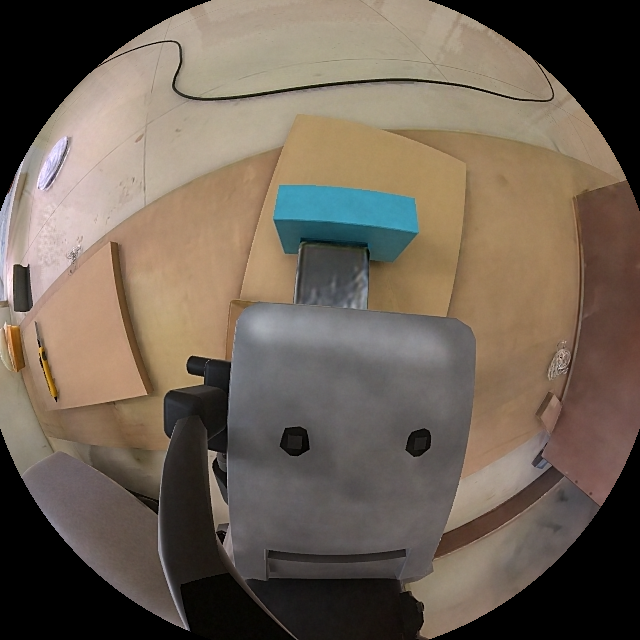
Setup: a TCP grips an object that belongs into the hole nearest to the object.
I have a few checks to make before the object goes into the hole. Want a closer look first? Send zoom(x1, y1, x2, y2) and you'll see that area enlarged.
zoom(250, 200, 400, 350)
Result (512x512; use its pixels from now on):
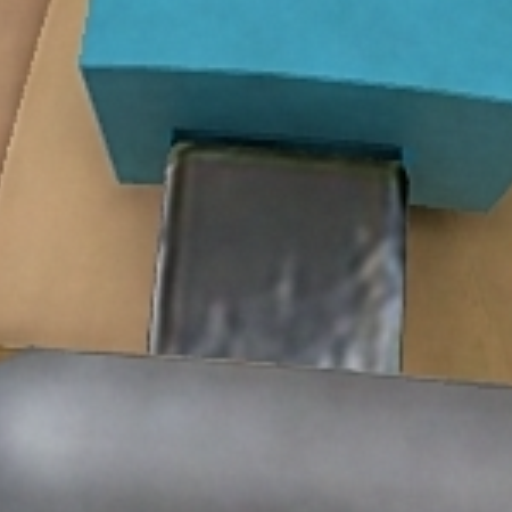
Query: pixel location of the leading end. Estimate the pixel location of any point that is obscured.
(288, 161)
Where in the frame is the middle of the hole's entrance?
(289, 155)
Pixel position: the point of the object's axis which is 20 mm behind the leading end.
(282, 236)
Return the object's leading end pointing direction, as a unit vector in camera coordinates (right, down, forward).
[0.08, -0.99, 0.07]
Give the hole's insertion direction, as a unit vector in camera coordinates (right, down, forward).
[0.07, -0.99, 0.13]
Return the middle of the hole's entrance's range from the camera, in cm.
20.6 cm
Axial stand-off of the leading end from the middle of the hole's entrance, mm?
3 mm
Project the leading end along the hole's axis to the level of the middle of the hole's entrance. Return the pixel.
(288, 149)
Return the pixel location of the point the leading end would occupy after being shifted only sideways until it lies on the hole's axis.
(288, 167)
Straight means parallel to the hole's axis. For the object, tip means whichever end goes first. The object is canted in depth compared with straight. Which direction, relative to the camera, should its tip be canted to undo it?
Away from the camera
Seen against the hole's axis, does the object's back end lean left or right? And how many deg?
1° left
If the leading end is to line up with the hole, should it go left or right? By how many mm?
0 mm
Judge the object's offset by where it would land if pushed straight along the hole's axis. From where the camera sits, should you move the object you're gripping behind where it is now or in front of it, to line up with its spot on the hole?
Behind
